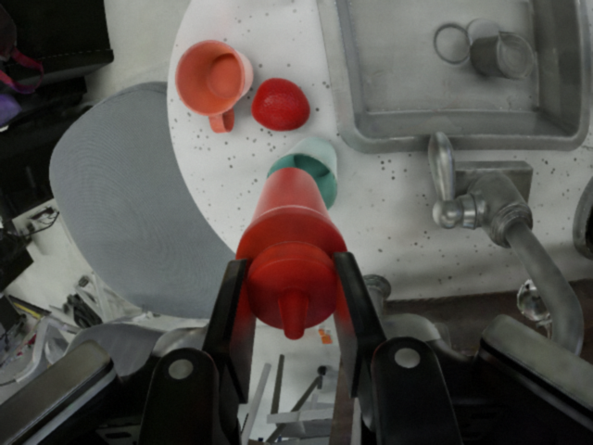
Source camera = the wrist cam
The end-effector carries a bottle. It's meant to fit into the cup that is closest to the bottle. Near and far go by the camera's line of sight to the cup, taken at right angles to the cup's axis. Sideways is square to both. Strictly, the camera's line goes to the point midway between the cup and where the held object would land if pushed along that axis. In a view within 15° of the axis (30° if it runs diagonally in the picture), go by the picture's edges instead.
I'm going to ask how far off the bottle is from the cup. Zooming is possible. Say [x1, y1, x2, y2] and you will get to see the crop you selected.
[110, 50, 430, 370]
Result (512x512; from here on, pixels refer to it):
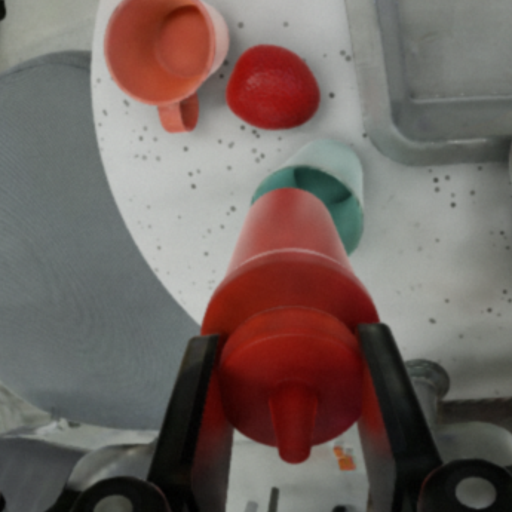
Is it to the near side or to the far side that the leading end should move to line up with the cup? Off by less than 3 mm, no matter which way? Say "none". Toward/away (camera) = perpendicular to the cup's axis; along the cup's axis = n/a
Far side
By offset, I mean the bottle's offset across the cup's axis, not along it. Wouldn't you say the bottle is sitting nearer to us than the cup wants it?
Yes
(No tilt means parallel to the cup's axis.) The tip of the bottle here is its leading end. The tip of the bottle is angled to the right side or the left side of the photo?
It is angled to the left side.
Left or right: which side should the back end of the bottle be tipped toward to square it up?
Left
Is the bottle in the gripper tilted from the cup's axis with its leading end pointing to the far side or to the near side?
Far side
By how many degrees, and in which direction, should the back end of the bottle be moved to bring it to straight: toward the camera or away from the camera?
11°, away from the camera
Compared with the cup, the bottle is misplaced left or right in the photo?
Left
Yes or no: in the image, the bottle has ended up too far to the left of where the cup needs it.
Yes
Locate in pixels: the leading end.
(288, 230)
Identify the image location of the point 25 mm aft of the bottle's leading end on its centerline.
(289, 256)
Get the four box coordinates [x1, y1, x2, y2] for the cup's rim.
[251, 168, 360, 269]
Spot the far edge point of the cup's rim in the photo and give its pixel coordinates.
(284, 264)
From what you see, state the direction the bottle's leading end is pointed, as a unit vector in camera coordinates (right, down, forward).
[-0.03, -0.41, 0.91]
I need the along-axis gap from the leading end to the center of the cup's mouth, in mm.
29.0 mm
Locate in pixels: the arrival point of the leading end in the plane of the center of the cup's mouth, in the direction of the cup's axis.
(303, 200)
